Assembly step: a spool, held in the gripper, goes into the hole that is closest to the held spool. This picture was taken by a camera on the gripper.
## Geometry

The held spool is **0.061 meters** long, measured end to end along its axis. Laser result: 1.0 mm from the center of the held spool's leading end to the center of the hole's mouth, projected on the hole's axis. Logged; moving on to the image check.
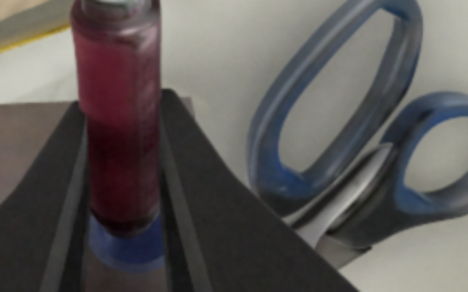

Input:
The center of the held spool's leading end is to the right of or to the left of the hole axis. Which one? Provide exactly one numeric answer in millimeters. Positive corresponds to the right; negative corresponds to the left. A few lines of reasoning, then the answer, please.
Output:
Leading end at [126, 216], hole at [136, 228]
Gap along the axis ≈ 1.0 mm
Pushed straight in, it lands at [126, 219]
Its miss has a component of 9.6 px to the left
Scale that way ≈ 4.52 px/mm
Offset = 9.6 / 4.52 = 2.1 mm
Answer: -2.1

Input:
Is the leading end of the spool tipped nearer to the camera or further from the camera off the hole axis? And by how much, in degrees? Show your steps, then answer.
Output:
If it were straight, the spool would be seen about 42° from end-on
It's seen about 38° from end-on
Its back end leans 42 - 38 = 4° nearer to the camera, so its leading end points further from the camera
Answer: Further, 4°

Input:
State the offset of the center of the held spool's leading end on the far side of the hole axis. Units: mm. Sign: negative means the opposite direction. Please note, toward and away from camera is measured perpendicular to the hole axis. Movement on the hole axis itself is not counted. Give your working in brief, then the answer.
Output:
Leading end at [126, 216], hole at [136, 228]
Gap along the axis ≈ 1.0 mm
Pushed straight in, it lands at [126, 219]
Its miss has a component of 9.6 px further from the camera
Scale that way ≈ 3.74 px/mm
Offset = 9.6 / 3.74 = 2.6 mm
Answer: 2.6

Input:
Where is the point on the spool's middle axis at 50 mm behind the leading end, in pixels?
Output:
[117, 30]

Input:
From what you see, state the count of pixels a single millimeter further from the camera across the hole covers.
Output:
3.8

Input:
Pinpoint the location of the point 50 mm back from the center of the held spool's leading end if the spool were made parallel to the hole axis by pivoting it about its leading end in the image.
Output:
[114, 20]

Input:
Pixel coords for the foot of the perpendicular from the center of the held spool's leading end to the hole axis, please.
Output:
[136, 225]
